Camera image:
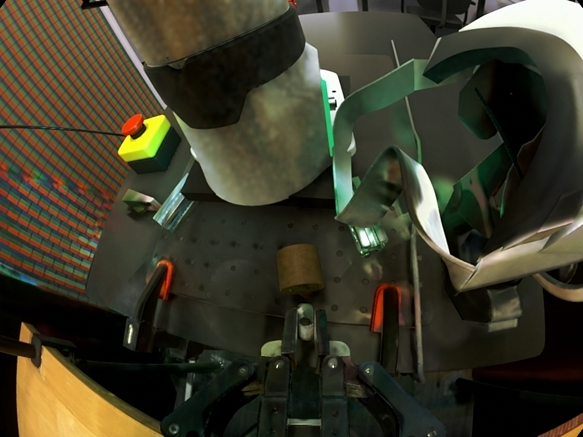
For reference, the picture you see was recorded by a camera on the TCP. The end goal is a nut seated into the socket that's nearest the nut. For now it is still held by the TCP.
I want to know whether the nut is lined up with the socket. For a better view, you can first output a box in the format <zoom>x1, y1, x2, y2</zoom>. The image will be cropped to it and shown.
<zoom>250, 270, 350, 370</zoom>
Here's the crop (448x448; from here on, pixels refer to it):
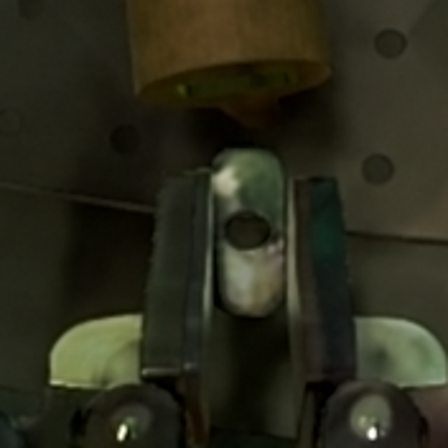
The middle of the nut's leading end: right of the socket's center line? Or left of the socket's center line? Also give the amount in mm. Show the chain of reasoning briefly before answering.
Leading end at (245, 149), socket at (234, 85)
Gap along the axis ≈ 11.3 mm
Pushed straight in, it lands at (237, 79)
Its miss has a component of 3.0 px right
Scale that way ≈ 6.29 px/mm
Offset = 3.0 / 6.29 = 0.5 mm
=> right, 0.5 mm
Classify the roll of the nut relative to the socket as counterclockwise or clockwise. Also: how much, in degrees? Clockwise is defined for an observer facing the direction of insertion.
clockwise, 9 degrees
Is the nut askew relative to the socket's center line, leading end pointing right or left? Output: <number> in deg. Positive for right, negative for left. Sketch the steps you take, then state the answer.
Leading end at (245, 149)
20 mm back along its center line: (248, 277)
If it were straight, that would be at (261, 276)
The difference has a component of 13.1 px left
At about 6.64 px/mm, that's 13.1 / 6.64 = 2.0 mm
Its back end leans asin(2.0 / 20) = 6° that way, so its leading end points right
=> 6
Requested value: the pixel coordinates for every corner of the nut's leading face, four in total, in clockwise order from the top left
(212, 148), (280, 146), (278, 150), (212, 152)
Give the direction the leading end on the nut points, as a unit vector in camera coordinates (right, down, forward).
[-0.01, -0.89, 0.45]
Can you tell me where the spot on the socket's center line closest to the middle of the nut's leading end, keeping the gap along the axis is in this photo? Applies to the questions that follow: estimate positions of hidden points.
(243, 153)
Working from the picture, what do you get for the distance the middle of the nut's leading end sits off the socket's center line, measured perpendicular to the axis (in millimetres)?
3.7 mm
